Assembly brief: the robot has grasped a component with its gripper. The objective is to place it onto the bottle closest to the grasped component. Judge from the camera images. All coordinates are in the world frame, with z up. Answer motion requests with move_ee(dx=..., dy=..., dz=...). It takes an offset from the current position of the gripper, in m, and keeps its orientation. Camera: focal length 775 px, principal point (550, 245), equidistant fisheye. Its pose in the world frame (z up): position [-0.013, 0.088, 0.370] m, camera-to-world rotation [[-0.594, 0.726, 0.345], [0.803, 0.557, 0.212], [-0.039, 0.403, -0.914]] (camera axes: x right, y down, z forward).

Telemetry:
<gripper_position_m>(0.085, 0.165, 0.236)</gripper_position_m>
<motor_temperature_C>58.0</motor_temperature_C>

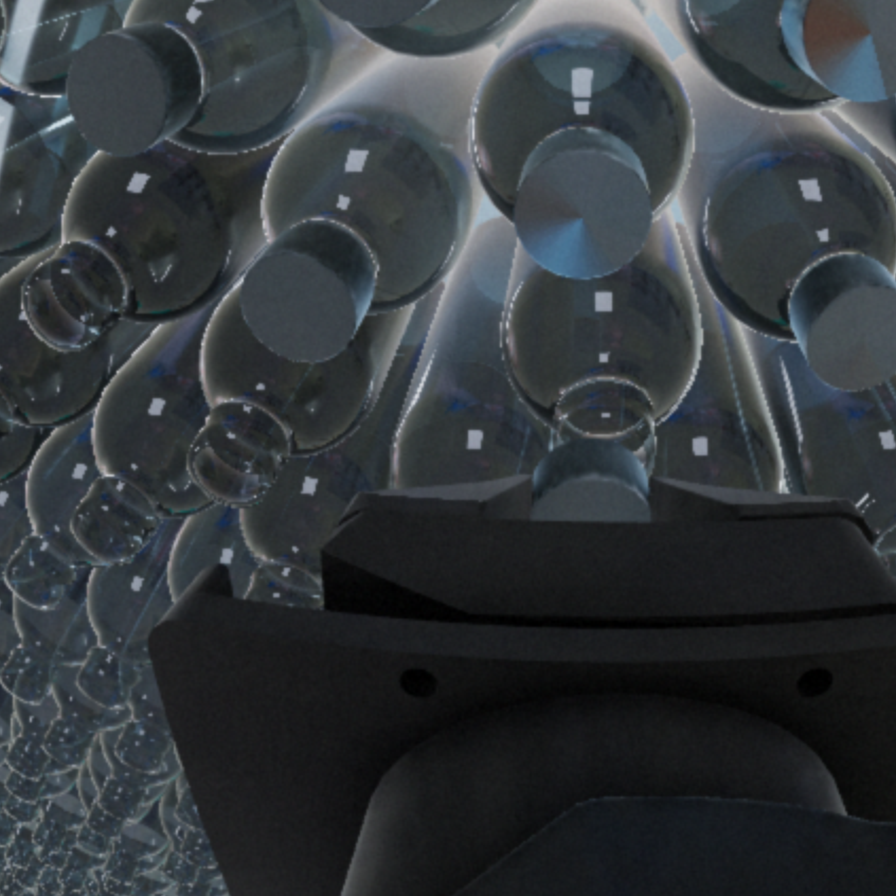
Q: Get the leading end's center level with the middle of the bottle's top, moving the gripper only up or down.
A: move_ee(dx=0.000, dy=0.000, dz=-0.005)
